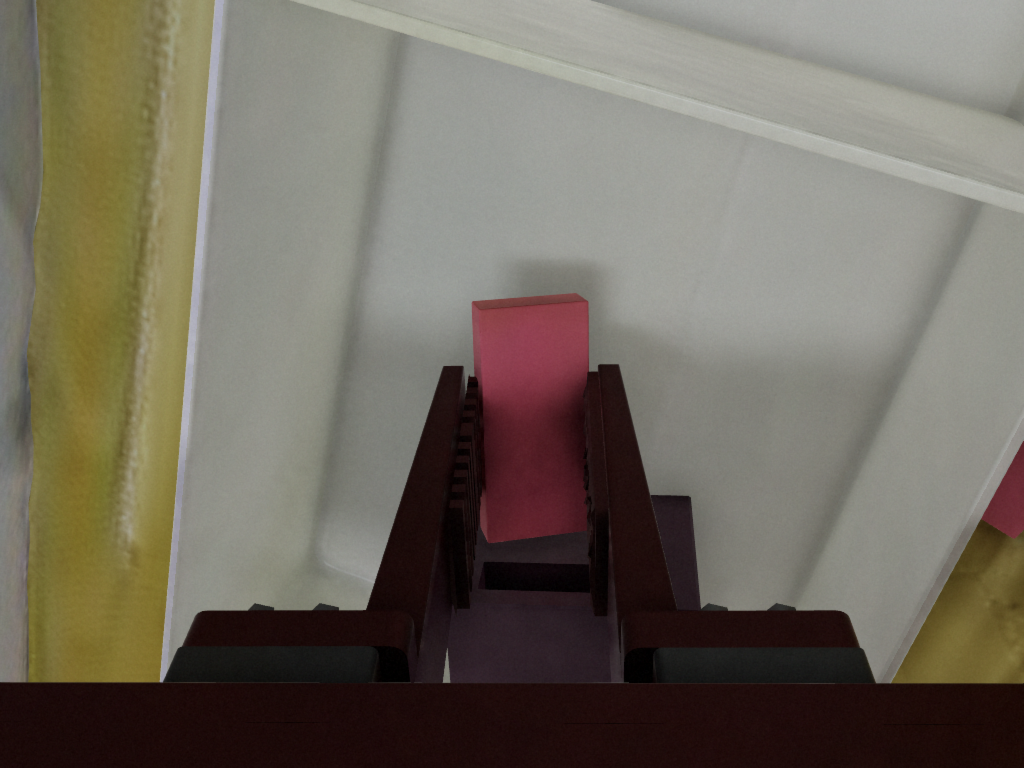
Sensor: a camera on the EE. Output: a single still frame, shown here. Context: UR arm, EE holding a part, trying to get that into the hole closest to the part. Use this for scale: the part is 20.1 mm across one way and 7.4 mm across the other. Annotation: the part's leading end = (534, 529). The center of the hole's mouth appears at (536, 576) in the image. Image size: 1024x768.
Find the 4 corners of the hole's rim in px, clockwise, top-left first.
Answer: (483, 561), (594, 564), (592, 592), (477, 589)
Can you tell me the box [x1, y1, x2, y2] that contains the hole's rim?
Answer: [477, 561, 594, 592]
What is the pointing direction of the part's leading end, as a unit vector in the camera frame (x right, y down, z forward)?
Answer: [0.03, 0.95, 0.30]
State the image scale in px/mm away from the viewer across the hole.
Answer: 3.0
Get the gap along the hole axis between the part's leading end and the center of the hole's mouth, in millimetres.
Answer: 8.9
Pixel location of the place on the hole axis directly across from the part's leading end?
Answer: (535, 537)
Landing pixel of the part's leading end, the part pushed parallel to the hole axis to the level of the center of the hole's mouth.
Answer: (536, 567)
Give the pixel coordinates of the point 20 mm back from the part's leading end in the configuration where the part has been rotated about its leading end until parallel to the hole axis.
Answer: (531, 437)
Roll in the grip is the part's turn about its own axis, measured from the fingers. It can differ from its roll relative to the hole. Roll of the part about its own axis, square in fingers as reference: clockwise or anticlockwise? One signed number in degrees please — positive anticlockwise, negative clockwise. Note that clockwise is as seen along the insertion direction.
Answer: +16
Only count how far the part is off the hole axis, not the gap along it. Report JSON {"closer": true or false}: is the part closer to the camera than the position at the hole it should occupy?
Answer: {"closer": false}
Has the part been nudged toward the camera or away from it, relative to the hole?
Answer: Away from it
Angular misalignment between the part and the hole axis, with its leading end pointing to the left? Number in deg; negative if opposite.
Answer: +1
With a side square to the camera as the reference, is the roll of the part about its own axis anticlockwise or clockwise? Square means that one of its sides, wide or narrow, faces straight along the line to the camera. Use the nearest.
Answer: anticlockwise
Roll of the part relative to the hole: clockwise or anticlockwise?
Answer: anticlockwise
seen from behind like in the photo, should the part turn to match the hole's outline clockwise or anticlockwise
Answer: clockwise
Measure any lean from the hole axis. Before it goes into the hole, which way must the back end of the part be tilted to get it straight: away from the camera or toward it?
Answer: The back end must be tilted 7° toward the camera.
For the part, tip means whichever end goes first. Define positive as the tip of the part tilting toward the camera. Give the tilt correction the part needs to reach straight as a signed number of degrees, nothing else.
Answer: -7
